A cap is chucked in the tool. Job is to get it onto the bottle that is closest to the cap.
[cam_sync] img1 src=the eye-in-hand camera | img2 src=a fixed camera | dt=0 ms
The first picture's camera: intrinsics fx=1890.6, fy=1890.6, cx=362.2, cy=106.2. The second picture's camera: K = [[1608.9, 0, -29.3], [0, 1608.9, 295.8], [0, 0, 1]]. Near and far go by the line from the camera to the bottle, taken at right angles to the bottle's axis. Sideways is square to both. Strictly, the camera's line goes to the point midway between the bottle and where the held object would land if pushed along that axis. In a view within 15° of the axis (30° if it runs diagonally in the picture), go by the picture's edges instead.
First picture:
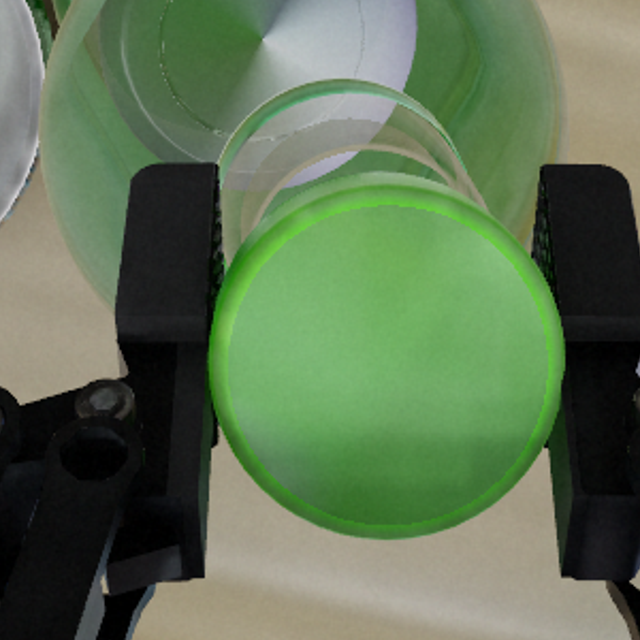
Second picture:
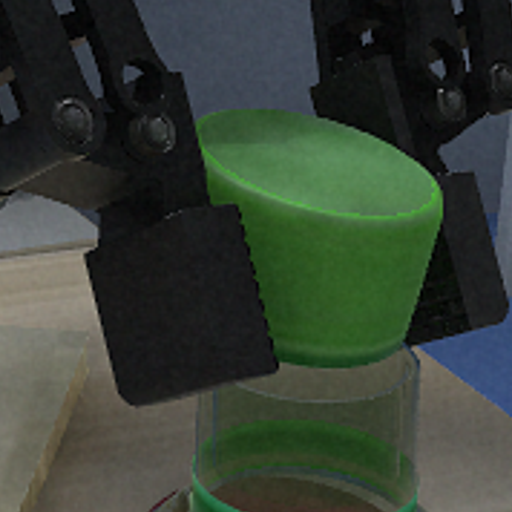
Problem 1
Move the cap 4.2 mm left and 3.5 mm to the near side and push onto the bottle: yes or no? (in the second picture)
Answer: No. That move goes the wrong way. Tilt the cap's tail end 12 degrees left and 4 degrees to the far side, pivoting on its leading end. Move the cap 4.2 mm right and 3.5 mm to the near side. Then slide it straight on.
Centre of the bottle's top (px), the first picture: [366, 262]
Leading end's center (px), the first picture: [378, 336]
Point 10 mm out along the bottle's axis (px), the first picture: [378, 294]
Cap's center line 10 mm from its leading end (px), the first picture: [381, 350]
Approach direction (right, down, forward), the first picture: [-0.11, -0.20, 0.97]
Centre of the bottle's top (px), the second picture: [309, 357]
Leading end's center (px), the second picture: [275, 298]
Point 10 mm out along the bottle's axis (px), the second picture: [315, 276]
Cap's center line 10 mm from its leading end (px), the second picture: [299, 222]
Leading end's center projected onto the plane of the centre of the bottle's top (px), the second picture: [273, 343]
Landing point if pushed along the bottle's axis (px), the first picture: [371, 317]
